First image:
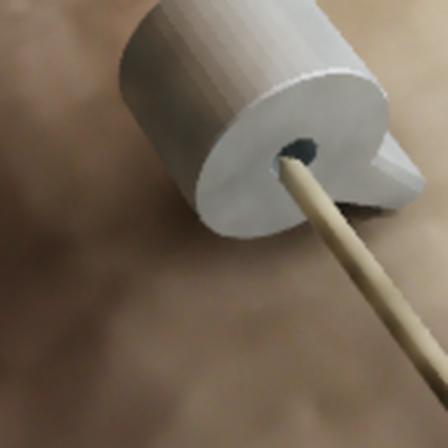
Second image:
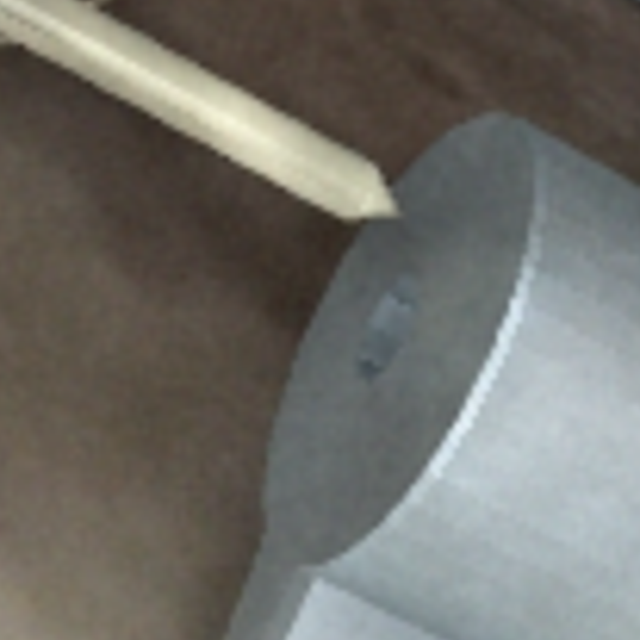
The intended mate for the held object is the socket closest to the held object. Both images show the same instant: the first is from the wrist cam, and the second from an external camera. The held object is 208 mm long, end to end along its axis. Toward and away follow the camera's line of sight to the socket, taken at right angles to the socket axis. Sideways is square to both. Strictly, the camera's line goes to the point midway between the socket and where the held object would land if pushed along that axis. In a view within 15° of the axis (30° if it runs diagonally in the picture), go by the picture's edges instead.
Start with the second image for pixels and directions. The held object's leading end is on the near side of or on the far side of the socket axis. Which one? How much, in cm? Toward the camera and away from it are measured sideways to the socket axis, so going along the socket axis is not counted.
0.01 cm to the near side

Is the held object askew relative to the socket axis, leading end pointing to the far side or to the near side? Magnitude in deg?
1° to the far side
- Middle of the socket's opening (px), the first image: (294, 157)
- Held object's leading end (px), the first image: (279, 156)
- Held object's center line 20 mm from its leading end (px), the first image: (356, 261)
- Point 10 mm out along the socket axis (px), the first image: (330, 207)
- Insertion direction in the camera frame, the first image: [-0.50, -0.60, 0.63]
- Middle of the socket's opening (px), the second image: (387, 327)
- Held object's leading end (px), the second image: (398, 214)
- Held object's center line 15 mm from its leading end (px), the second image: (193, 100)
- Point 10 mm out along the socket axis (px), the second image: (251, 255)
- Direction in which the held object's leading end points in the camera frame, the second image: [0.86, 0.48, 0.17]
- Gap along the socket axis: 0.28 cm
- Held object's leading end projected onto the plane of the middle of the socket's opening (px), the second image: (436, 234)
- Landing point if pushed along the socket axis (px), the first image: (270, 142)

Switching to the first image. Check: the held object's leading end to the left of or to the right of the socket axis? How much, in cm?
0.16 cm left

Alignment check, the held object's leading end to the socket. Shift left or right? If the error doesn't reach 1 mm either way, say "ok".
Right
